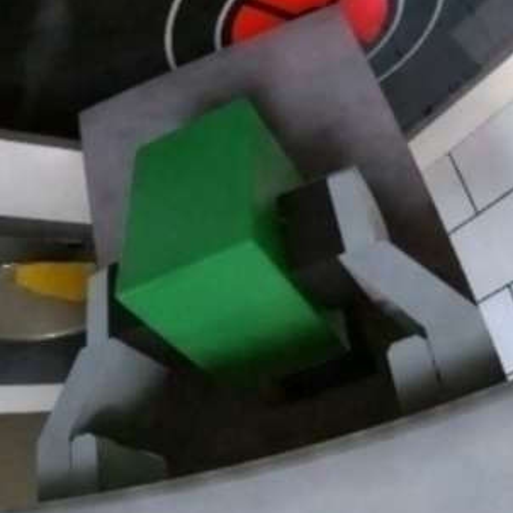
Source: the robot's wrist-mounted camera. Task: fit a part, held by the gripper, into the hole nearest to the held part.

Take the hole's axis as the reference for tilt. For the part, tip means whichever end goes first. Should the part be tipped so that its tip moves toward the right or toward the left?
Its tip should move toward the left.
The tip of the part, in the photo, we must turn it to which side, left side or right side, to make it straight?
left
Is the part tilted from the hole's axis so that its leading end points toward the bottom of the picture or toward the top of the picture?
down
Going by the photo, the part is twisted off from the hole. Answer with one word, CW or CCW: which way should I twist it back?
CCW
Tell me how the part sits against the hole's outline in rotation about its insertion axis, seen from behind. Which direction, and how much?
Clockwise, 4 degrees
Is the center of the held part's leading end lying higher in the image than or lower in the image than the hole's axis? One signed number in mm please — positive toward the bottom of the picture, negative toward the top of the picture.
0.1
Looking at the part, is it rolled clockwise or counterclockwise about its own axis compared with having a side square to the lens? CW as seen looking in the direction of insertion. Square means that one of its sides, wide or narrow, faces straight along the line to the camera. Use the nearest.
clockwise
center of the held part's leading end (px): (282, 298)
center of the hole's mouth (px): (298, 315)
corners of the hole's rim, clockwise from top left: (226, 262), (326, 225), (378, 372), (267, 410)
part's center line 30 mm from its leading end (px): (204, 211)
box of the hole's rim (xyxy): [226, 225, 378, 410]
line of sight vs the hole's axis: 19 degrees
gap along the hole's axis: 17.3 mm
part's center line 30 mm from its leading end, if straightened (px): (234, 253)
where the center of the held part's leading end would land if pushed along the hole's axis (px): (301, 315)
